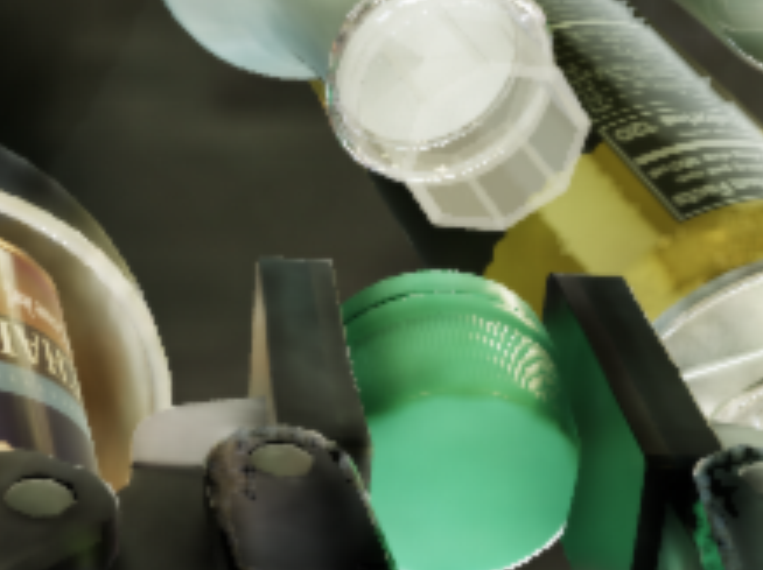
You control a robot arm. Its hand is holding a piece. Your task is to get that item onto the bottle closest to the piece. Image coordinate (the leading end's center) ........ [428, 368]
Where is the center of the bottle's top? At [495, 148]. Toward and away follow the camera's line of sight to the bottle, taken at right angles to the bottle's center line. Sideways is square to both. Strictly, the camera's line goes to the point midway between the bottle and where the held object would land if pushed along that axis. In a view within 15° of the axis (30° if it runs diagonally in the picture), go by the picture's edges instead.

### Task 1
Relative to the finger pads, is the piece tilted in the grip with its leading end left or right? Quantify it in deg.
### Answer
Left, 0.2 degrees
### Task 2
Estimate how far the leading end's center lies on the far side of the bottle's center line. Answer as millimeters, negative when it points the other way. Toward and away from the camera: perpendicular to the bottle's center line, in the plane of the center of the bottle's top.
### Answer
10.1
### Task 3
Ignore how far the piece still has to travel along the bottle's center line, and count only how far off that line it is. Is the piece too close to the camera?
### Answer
No.
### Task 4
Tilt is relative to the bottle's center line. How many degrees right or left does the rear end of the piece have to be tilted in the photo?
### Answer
11.5° right.
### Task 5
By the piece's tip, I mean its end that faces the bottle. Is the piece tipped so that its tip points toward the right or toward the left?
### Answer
Its tip points toward the right.
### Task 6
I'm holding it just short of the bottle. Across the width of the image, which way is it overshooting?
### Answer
To the left.
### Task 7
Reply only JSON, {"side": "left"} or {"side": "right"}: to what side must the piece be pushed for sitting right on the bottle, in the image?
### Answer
{"side": "right"}
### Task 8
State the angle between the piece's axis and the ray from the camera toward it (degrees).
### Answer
39.5 degrees
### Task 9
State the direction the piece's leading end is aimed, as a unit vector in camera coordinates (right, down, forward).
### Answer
[0.02, -0.50, 0.86]
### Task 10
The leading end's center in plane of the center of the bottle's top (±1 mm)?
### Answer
No
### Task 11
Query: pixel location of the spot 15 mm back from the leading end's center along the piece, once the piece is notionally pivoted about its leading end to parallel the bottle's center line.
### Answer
[481, 461]
